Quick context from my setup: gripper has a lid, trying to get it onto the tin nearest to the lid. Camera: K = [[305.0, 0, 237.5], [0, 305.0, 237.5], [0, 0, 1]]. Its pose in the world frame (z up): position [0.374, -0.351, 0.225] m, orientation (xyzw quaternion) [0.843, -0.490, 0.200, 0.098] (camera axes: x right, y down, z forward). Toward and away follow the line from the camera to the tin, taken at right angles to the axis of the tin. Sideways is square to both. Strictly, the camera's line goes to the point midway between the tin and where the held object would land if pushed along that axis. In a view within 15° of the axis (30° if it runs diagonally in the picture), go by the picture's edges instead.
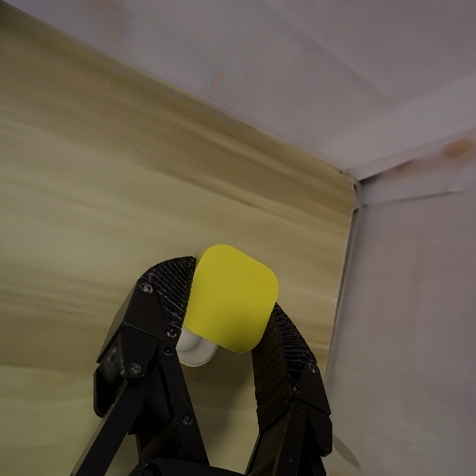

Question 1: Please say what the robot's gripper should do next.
Swing the lid's rear end 6 deg down in the image and 6 deg away from the camera, pivoting on its leading end. Shift the lid 22.1 mm down in the image and 8.5 mm towards the camera. Then slide it straight on.
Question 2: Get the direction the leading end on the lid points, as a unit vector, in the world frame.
[-0.10, -0.10, -0.99]
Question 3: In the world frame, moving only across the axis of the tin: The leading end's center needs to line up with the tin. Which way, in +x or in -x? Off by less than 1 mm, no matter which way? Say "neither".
-x
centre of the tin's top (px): [190, 319]
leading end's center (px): [226, 297]
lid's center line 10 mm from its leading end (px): [232, 297]
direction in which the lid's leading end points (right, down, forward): [-0.39, 0.17, 0.90]
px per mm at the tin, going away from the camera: 1.5
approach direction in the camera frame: [-0.43, 0.03, 0.90]
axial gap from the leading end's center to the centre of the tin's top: 15.8 mm
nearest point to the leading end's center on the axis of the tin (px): [198, 324]
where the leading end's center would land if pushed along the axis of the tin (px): [216, 293]
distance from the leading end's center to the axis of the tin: 23.7 mm
